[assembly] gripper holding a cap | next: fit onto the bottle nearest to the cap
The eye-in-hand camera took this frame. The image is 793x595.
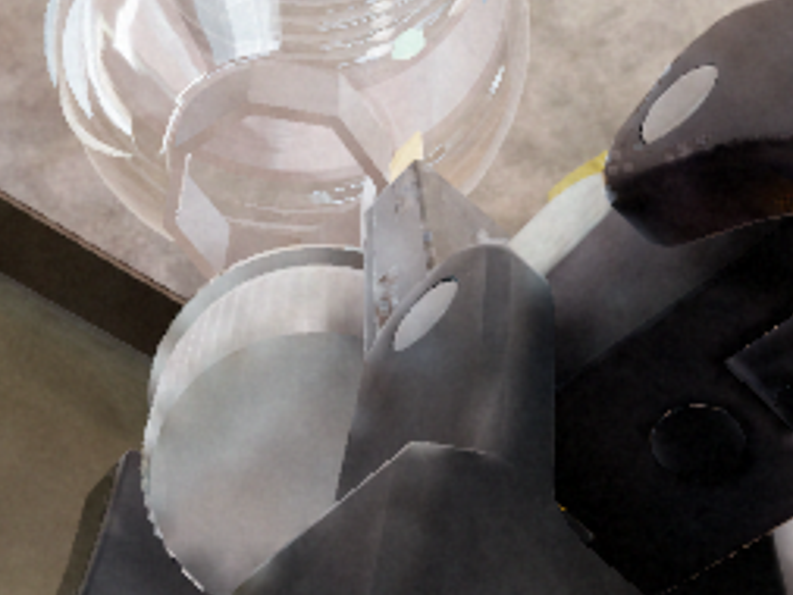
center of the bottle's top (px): (275, 205)
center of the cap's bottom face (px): (320, 407)
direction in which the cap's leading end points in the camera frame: [0.05, -0.37, 0.93]
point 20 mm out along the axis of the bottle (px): (265, 307)
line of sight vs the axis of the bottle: 28°
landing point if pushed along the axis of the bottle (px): (326, 236)
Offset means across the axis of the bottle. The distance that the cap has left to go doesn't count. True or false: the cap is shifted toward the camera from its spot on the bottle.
False
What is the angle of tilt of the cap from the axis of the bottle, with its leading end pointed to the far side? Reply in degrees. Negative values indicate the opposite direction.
12
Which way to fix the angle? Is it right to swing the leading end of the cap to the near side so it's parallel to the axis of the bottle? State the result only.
yes
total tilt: 12°
